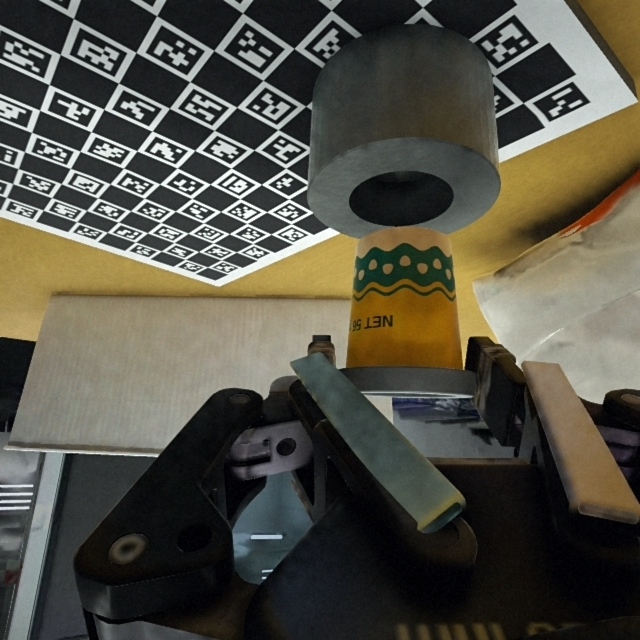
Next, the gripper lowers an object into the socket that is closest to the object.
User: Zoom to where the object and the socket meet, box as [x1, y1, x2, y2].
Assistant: [250, 80, 620, 450]
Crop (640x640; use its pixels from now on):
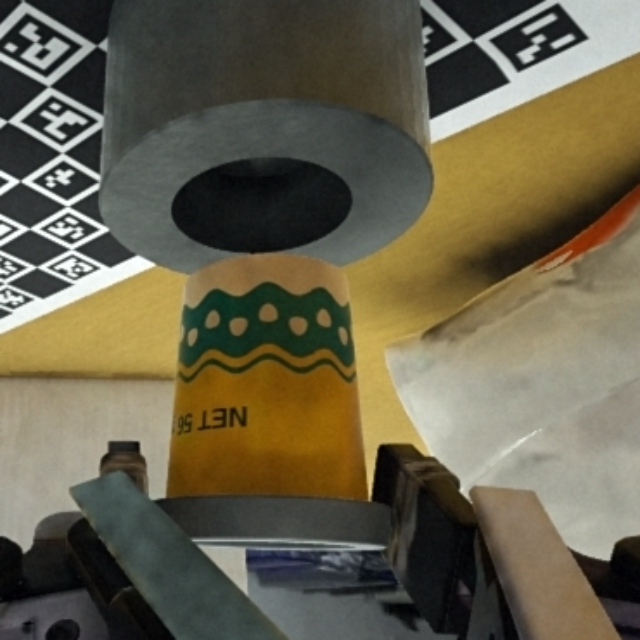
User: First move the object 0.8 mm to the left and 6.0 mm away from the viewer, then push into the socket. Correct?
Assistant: No. That move goes the wrong way. Swing the object's tail end 5° toward the viewer, pivoting on its leading end. Move the object 0.8 mm to the left and 6.0 mm toward the viewer. Then slide it straight in.
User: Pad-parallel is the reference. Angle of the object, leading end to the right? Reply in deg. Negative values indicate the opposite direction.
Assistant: +2
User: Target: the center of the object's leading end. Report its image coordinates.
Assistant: [264, 285]
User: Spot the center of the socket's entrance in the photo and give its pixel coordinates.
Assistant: [259, 210]
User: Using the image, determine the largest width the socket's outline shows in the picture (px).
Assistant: 182
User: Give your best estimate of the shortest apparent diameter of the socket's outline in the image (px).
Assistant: 95
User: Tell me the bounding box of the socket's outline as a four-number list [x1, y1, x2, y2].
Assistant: [171, 157, 352, 253]
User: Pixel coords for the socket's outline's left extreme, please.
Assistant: [171, 215]
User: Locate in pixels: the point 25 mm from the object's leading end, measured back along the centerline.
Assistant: [264, 395]
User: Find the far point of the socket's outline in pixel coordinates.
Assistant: [260, 253]
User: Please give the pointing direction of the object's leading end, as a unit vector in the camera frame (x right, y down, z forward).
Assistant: [0.03, -0.98, 0.20]
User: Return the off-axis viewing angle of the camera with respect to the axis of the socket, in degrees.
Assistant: 59
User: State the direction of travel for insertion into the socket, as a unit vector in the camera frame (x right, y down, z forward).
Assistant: [0.04, -0.96, 0.28]
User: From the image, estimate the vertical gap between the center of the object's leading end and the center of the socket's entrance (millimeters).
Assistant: 15.0
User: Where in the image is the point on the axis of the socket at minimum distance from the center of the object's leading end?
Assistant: [260, 272]
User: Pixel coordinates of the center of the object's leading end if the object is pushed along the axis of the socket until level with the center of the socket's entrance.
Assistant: [263, 224]
